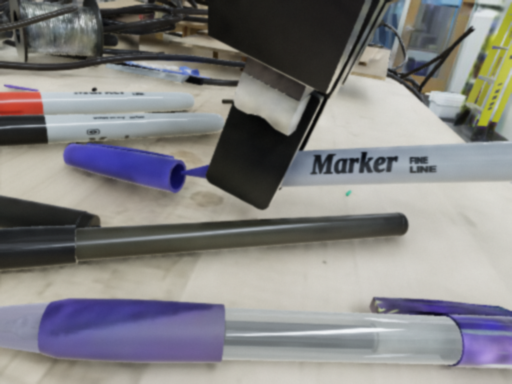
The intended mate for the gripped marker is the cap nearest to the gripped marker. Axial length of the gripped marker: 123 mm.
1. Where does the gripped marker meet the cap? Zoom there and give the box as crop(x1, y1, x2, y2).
crop(120, 120, 220, 220)
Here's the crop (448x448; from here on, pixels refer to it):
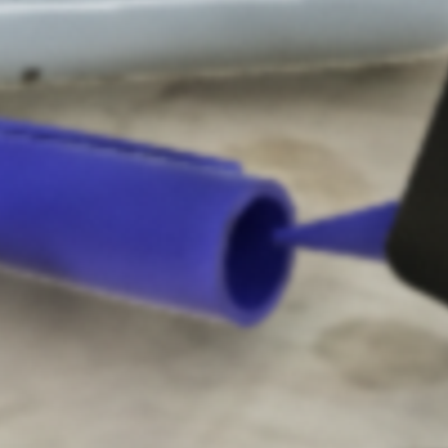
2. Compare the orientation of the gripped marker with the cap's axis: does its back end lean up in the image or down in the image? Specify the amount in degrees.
11.8° up
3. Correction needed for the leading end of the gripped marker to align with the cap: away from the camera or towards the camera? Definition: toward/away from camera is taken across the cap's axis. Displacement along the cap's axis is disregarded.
Away
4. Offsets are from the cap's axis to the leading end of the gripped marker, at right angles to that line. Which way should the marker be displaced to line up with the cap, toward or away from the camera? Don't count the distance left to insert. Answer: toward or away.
away
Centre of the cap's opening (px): (258, 253)
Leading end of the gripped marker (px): (274, 237)
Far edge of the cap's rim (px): (288, 259)
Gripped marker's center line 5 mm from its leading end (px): (331, 235)
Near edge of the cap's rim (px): (226, 247)
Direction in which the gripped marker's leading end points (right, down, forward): [-0.94, 0.02, 0.33]
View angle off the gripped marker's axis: 59.7°
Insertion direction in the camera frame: [-0.92, -0.19, 0.33]
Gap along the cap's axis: 2.3 mm
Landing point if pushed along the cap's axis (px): (248, 232)
